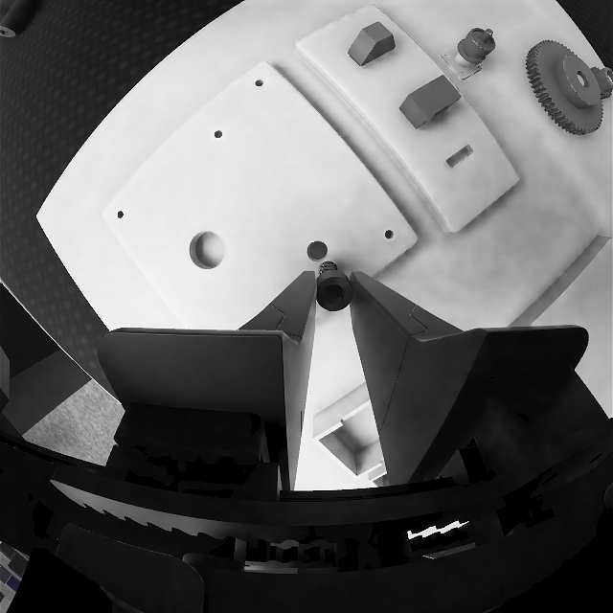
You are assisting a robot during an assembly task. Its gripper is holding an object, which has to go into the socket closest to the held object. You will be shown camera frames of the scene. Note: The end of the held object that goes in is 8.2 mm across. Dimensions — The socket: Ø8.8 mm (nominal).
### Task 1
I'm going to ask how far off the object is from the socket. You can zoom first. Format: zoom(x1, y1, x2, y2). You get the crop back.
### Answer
zoom(270, 210, 370, 310)
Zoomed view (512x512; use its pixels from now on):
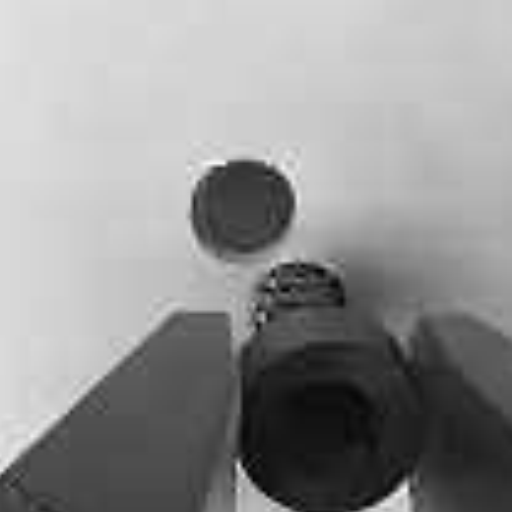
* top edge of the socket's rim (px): x=245, y=158
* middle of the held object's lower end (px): x=297, y=307

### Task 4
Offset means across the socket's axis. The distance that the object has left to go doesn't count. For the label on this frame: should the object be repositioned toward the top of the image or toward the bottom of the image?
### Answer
Top
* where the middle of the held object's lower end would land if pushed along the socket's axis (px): x=296, y=304
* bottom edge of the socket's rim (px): x=244, y=264
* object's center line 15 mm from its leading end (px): x=313, y=366

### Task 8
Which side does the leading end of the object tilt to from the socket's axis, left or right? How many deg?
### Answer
3° left

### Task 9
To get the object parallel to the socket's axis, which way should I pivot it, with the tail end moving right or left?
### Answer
left
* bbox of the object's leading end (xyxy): [247, 259, 346, 354]
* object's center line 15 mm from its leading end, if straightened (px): x=305, y=333

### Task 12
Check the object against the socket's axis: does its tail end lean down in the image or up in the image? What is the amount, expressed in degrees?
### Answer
10° down

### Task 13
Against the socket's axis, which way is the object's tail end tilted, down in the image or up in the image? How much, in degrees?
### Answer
10° down
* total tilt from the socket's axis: 10°
